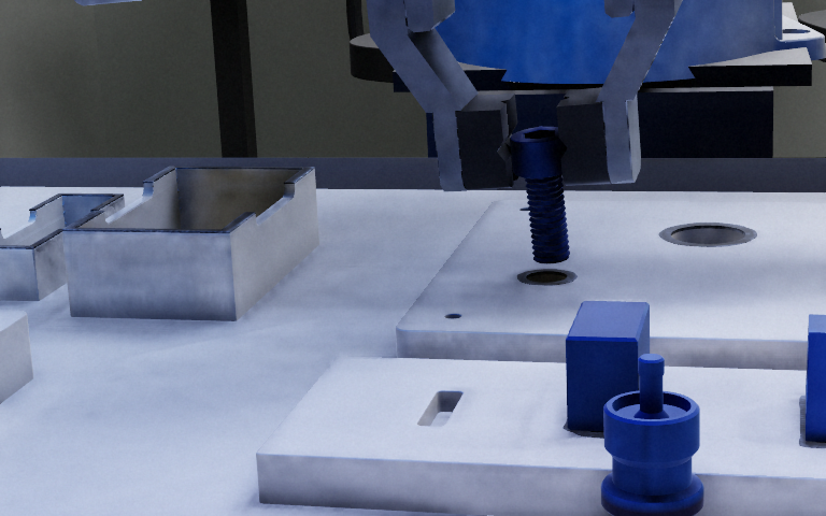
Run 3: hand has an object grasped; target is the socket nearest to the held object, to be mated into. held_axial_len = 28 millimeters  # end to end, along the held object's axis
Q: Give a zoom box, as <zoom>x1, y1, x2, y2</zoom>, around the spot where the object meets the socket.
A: <zoom>450, 100, 670, 320</zoom>
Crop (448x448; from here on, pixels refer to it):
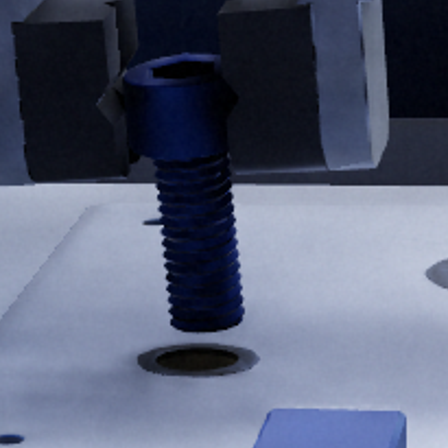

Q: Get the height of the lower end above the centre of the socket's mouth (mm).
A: 3.0 mm

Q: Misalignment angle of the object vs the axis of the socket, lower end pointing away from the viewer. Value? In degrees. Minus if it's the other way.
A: 4

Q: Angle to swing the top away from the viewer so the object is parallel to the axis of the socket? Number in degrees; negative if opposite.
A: 4

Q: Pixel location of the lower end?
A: (207, 321)

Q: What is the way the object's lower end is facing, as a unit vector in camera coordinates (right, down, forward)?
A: [0.12, 0.94, 0.33]

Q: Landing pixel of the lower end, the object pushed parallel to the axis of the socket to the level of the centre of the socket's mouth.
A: (208, 349)

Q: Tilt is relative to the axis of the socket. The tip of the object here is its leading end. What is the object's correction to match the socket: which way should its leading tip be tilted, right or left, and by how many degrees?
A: Left, 4 degrees

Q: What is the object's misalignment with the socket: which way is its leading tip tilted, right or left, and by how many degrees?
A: Right, 4 degrees

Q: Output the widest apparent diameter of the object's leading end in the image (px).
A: 77 px

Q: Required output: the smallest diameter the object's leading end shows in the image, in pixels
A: 26 px

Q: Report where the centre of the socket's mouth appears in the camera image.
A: (197, 359)

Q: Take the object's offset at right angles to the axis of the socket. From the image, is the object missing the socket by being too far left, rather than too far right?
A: No

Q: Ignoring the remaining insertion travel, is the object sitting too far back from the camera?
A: Yes.

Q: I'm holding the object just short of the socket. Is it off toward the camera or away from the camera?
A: It's off away from the camera.

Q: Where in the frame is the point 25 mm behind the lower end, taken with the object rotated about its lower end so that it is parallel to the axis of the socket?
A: (202, 91)

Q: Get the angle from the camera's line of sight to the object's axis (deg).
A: 70°

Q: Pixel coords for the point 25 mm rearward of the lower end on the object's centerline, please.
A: (184, 96)

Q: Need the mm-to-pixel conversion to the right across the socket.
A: 9.5
